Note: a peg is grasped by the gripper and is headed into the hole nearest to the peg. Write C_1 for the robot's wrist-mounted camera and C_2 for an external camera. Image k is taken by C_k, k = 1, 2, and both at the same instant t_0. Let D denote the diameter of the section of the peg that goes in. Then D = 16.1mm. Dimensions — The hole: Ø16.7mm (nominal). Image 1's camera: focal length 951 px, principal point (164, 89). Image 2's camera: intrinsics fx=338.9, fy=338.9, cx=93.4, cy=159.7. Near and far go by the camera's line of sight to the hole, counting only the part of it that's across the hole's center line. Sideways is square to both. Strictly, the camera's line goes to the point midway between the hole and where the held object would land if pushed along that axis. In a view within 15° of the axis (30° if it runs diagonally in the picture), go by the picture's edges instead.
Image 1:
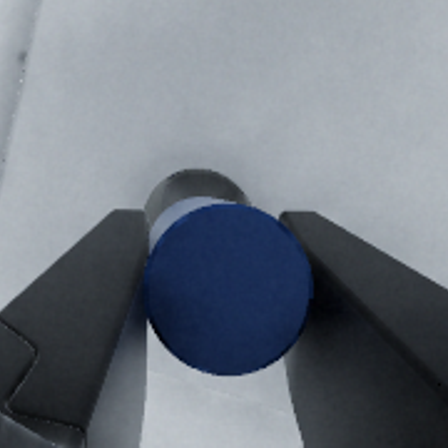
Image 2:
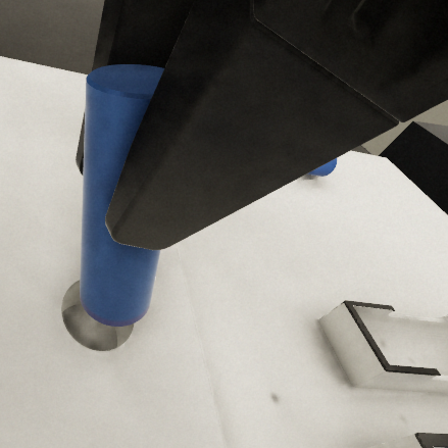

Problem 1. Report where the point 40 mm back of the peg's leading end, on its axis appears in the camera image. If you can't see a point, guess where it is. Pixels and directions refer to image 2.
(131, 135)
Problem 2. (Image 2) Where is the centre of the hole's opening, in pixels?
(98, 310)
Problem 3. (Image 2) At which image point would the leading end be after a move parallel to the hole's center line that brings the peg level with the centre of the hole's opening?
(110, 303)
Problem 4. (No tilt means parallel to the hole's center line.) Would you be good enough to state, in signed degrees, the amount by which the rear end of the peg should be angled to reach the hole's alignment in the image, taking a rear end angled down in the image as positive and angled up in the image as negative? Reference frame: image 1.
+8°
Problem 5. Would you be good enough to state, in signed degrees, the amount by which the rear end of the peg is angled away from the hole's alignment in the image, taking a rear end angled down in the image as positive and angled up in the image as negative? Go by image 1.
-8°
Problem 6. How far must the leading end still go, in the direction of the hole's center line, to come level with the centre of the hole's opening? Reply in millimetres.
4.1 mm
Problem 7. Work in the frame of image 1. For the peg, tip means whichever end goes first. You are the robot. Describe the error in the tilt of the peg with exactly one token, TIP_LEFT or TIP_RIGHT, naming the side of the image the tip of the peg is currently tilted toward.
TIP_LEFT
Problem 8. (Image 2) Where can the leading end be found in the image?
(114, 295)
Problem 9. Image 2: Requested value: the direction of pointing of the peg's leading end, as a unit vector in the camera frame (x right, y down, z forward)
[-0.04, 0.86, 0.51]
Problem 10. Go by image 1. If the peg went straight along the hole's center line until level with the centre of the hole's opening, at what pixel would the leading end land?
(205, 246)
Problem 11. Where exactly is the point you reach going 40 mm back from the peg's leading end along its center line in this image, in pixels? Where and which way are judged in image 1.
(220, 278)
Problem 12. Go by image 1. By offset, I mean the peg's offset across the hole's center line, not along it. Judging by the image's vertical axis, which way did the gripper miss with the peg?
Down
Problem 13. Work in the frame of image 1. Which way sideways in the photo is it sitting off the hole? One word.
right
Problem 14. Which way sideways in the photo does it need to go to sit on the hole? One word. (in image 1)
left
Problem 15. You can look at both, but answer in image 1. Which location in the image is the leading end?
(201, 252)
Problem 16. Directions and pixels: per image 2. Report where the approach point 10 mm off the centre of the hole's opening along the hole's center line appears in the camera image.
(110, 288)
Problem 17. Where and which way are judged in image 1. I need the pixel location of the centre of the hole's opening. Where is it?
(197, 225)
